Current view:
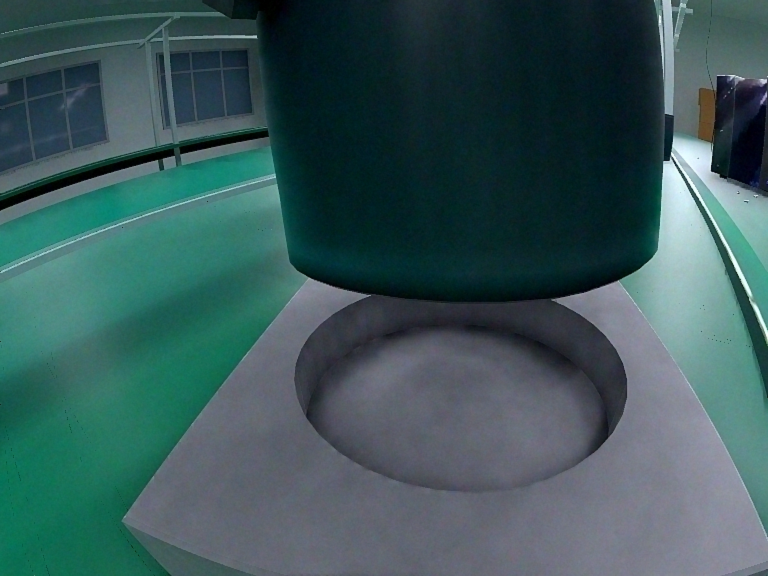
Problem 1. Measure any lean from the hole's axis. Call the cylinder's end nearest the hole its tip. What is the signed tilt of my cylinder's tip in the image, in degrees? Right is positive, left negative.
4°
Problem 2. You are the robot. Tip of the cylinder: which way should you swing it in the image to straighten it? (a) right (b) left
b
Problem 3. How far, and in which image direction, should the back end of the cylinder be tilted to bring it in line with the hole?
4° to the right
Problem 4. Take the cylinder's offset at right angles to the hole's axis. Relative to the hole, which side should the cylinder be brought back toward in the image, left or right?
Left
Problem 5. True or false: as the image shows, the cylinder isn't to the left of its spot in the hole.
True
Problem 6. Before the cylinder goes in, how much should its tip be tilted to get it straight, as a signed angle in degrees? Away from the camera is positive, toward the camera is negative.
+5°
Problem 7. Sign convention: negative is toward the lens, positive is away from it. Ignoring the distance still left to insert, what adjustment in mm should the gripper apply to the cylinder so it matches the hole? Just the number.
-4.2
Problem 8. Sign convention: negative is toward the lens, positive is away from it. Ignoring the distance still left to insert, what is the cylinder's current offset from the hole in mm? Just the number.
4.2
